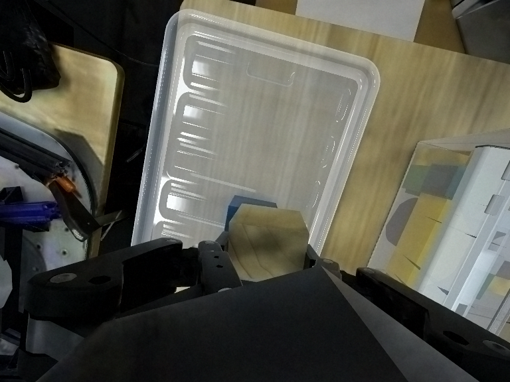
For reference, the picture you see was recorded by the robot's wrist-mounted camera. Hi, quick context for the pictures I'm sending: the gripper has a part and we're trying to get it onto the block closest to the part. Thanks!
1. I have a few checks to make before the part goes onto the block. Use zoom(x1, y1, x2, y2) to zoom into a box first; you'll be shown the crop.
zoom(200, 170, 370, 340)
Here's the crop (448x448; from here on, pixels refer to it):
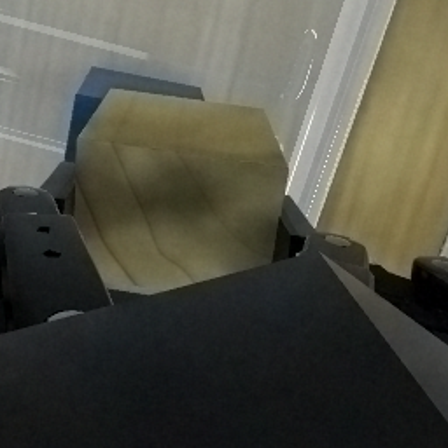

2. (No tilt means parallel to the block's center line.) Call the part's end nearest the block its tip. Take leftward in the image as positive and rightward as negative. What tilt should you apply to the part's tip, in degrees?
4°

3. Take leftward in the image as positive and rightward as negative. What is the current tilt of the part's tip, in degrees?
-4°

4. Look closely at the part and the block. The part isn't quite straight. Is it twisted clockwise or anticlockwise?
anticlockwise

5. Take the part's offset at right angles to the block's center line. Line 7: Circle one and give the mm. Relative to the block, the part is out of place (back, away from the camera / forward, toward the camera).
Forward, toward the camera, 11 mm

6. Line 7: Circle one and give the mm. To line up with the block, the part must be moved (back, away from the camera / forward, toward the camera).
Back, away from the camera, 11 mm

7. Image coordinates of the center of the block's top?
[130, 170]

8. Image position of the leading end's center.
[176, 172]

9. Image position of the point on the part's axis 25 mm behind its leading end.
[173, 205]

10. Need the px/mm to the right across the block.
2.6

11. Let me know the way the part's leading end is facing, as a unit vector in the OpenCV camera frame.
[0.10, -0.18, 0.98]

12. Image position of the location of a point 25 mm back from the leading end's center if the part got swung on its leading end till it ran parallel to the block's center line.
[179, 206]

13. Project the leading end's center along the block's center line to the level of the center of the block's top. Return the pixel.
[175, 145]
